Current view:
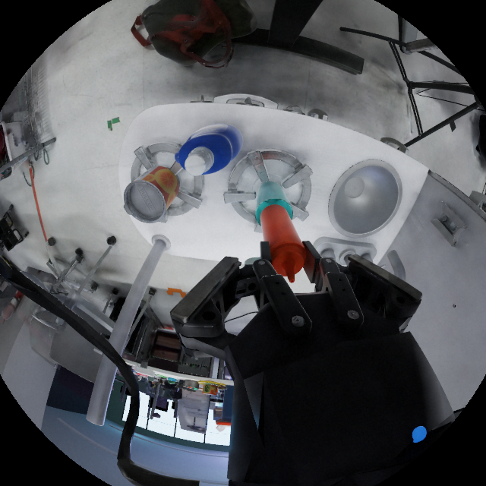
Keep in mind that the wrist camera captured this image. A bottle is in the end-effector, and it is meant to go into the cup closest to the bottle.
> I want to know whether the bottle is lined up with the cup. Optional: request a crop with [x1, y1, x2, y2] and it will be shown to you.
[200, 160, 340, 300]
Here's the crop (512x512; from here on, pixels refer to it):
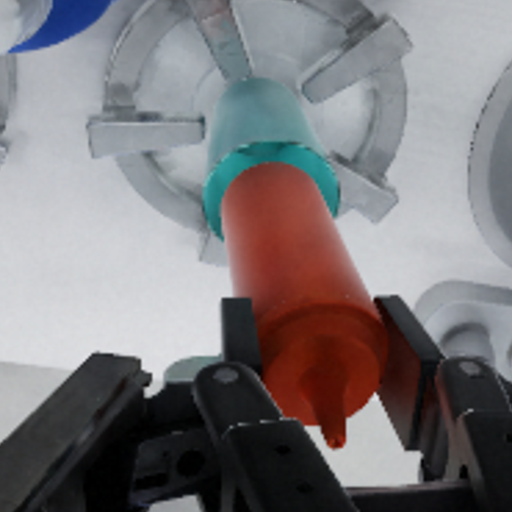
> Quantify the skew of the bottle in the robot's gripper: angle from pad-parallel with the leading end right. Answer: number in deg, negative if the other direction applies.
-1
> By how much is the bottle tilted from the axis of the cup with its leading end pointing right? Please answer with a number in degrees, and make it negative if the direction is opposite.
-4
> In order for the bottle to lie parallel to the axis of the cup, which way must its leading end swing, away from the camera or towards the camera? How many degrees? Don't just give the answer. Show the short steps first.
If it were straight, the bottle would be seen about 33° from end-on
It's seen about 26° from end-on
Its tail end leans 33 - 26 = 7° towards the camera, so its leading end points away from the camera
Final answer: towards, 7°
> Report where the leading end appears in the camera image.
(271, 210)
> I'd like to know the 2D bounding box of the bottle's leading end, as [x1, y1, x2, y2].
[220, 161, 322, 255]
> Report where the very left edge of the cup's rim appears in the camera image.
(205, 212)
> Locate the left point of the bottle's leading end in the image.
(221, 219)
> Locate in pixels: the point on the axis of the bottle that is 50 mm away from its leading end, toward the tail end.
(296, 286)
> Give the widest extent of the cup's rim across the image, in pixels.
133 px
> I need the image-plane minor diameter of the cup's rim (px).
113 px
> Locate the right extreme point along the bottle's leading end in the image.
(322, 201)
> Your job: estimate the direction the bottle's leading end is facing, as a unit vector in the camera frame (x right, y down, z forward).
[0.01, -0.53, 0.85]
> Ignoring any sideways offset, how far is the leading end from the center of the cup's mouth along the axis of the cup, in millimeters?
4.7 mm
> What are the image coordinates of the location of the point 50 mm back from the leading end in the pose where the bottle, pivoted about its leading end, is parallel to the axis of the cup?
(286, 308)
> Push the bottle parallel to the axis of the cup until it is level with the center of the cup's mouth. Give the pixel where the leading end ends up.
(270, 202)
